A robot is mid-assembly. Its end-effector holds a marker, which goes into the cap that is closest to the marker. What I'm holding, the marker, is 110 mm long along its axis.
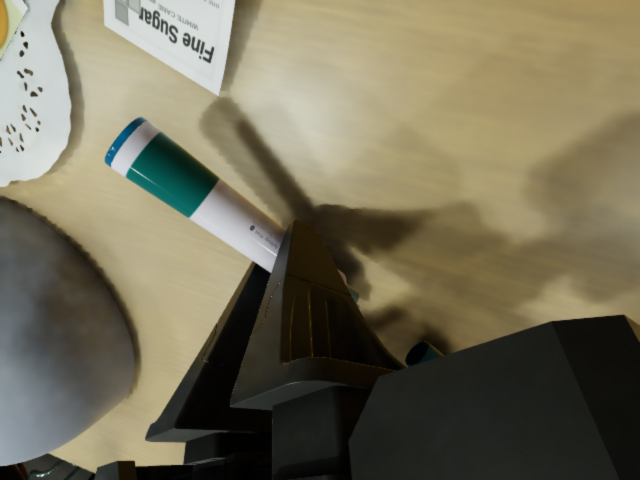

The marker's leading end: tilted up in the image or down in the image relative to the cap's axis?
up

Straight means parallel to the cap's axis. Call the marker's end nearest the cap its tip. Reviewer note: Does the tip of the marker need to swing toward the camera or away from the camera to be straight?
The tip needs to swing 14° toward the camera.

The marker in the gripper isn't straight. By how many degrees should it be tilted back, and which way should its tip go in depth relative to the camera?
14°, tip toward the camera

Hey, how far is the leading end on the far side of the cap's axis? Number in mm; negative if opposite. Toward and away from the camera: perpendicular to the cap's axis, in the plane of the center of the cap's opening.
5
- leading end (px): (358, 309)
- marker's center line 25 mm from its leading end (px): (315, 278)
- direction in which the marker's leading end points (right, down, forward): [0.74, 0.58, 0.34]
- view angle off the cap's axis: 62 degrees

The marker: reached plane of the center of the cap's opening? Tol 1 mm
no
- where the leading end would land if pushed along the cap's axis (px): (406, 355)
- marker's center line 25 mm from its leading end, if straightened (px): (317, 270)
